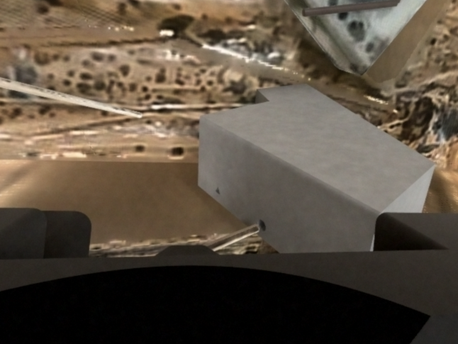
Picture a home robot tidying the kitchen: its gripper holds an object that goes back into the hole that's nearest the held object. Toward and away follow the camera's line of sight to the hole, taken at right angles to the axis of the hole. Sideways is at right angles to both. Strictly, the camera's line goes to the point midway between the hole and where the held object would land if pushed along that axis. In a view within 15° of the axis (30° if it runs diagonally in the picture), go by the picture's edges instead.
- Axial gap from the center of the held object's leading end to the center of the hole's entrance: 2 mm

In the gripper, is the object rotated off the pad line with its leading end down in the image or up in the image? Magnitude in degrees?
Up, 13°
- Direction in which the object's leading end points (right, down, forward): [0.84, -0.14, 0.53]

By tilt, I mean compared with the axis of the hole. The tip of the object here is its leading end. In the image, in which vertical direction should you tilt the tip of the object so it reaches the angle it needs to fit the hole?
Up

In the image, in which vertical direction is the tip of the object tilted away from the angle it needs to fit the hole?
Down

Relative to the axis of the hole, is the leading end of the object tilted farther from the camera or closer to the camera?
Closer
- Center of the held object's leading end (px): (258, 227)
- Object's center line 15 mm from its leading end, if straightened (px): (230, 243)
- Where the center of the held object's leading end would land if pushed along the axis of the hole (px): (260, 225)
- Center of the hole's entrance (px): (261, 225)
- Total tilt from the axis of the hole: 11°
